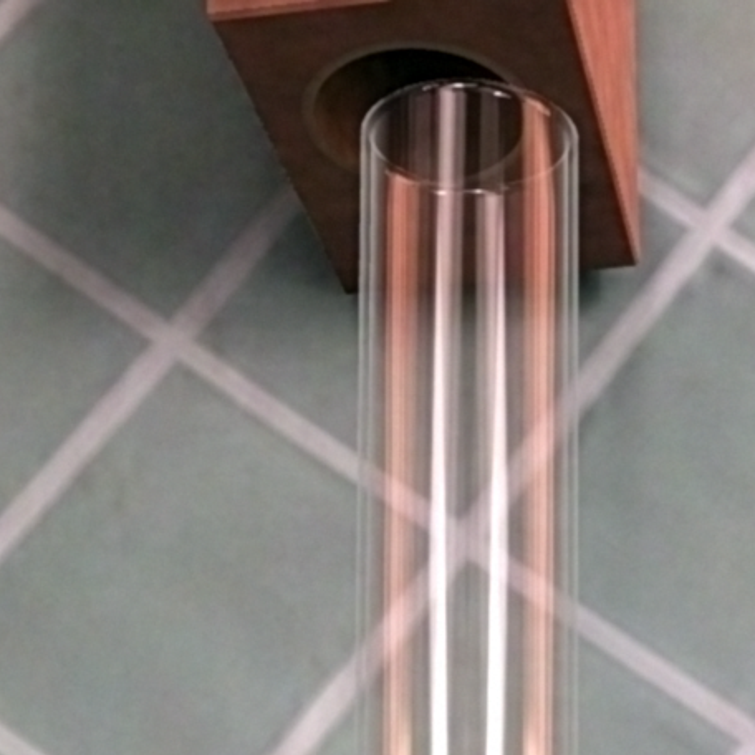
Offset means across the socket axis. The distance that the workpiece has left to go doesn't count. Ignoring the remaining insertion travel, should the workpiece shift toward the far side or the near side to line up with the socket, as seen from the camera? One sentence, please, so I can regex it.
It should shift toward the far side.
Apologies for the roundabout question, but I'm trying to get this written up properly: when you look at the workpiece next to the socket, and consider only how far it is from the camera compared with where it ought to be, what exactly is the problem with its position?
It's too close to the camera
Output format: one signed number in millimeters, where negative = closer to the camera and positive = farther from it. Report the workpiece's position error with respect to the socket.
-12
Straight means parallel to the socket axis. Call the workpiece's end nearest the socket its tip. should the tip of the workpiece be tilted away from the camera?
yes
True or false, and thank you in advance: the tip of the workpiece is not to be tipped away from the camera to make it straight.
False
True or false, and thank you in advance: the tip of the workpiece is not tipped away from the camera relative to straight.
True
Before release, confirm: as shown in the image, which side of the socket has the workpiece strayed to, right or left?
Right
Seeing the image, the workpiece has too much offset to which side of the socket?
The right
